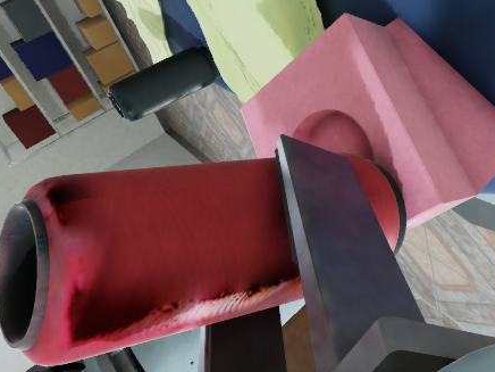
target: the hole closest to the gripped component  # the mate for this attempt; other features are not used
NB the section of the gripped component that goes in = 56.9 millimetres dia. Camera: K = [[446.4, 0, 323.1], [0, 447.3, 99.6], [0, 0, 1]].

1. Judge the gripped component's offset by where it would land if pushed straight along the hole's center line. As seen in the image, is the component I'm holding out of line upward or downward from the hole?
downward
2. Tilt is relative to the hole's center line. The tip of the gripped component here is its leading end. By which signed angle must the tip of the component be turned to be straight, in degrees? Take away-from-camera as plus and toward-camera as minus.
+1.5°
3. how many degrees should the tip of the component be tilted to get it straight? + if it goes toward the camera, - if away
-1.5°
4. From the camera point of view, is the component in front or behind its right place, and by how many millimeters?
In front, 17.7 mm
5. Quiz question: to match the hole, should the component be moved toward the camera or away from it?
Away from it
